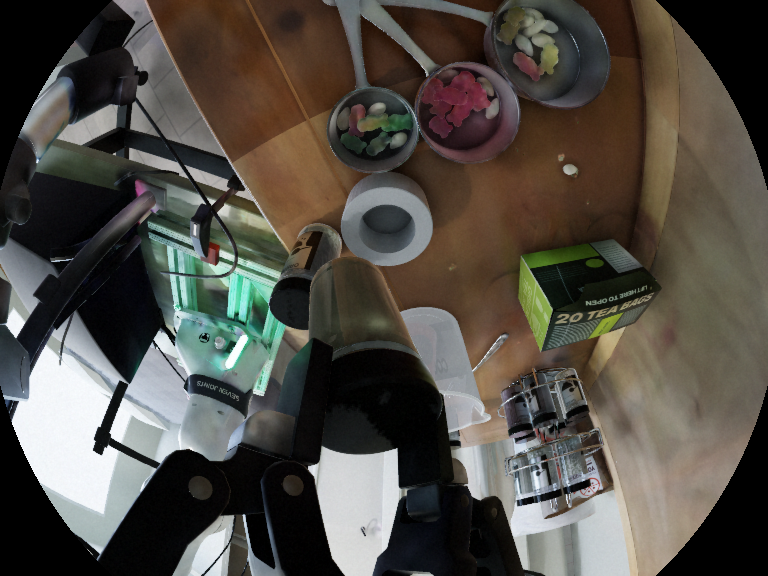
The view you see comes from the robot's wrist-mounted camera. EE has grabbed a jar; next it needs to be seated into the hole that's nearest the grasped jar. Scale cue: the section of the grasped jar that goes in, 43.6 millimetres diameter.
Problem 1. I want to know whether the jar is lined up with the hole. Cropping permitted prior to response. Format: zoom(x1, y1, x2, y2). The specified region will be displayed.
zoom(130, 100, 540, 510)
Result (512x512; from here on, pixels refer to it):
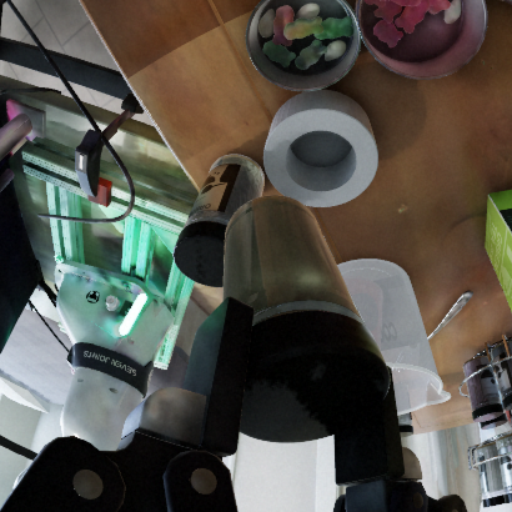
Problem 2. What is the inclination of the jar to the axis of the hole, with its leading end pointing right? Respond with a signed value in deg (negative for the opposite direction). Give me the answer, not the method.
-11
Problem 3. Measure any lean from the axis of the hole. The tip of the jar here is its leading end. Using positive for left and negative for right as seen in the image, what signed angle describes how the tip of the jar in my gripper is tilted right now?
11°
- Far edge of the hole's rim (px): [317, 191]
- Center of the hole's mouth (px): [320, 162]
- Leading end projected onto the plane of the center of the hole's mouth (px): [284, 160]
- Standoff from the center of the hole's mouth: 0.068 m
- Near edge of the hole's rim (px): [325, 130]
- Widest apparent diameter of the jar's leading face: 92 px
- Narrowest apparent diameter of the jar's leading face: 81 px
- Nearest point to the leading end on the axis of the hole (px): [319, 239]
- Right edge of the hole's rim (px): [356, 166]
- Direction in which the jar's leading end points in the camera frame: [-0.21, -0.47, 0.85]
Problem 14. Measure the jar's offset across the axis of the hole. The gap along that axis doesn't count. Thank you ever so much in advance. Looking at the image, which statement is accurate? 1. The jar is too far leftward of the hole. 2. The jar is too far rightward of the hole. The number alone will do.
1
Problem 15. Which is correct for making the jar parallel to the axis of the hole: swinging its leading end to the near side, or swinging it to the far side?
Near side
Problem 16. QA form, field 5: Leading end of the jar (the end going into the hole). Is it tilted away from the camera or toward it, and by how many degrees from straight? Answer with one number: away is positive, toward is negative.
16°
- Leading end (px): [272, 237]
